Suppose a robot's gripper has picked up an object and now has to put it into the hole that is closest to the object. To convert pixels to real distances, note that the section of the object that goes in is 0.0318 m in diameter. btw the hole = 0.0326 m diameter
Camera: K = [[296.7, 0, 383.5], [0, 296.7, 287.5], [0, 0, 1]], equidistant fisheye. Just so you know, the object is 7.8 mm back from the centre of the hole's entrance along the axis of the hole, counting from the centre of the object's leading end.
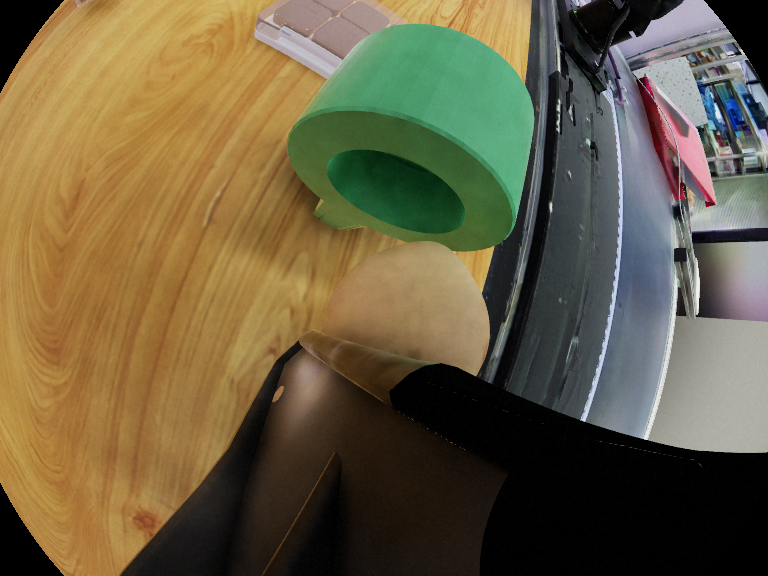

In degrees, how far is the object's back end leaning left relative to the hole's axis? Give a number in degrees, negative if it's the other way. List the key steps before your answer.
Leading end at (438, 245)
20 mm back along its center line: (403, 338)
If it were straight, that would be at (404, 338)
The difference has a component of 0.1 px left
At about 5.15 px/mm, that's 0.1 / 5.15 = 0.0 mm
Its back end leans asin(0.0 / 20) = 0° that way
Answer: 0

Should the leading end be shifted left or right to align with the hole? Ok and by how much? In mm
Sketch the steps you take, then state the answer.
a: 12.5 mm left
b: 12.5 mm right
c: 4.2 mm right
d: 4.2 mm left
Leading end at (438, 245), hole at (393, 197)
Gap along the axis ≈ 7.8 mm
Pushed straight in, it lands at (449, 213)
Its miss has a component of 57.9 px right
Scale that way ≈ 4.62 px/mm
Offset = 57.9 / 4.62 = 12.5 mm
Answer: a

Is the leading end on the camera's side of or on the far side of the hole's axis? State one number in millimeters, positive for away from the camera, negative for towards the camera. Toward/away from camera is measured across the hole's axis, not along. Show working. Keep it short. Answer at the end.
Leading end at (438, 245), hole at (393, 197)
Gap along the axis ≈ 7.8 mm
Pushed straight in, it lands at (449, 213)
Its miss has a component of 6.0 px towards the camera
Scale that way ≈ 2.04 px/mm
Offset = 6.0 / 2.04 = 2.9 mm
Answer: -2.9

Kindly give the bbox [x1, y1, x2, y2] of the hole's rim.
[327, 149, 465, 233]

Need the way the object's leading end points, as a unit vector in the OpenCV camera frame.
[0.37, -0.92, 0.14]
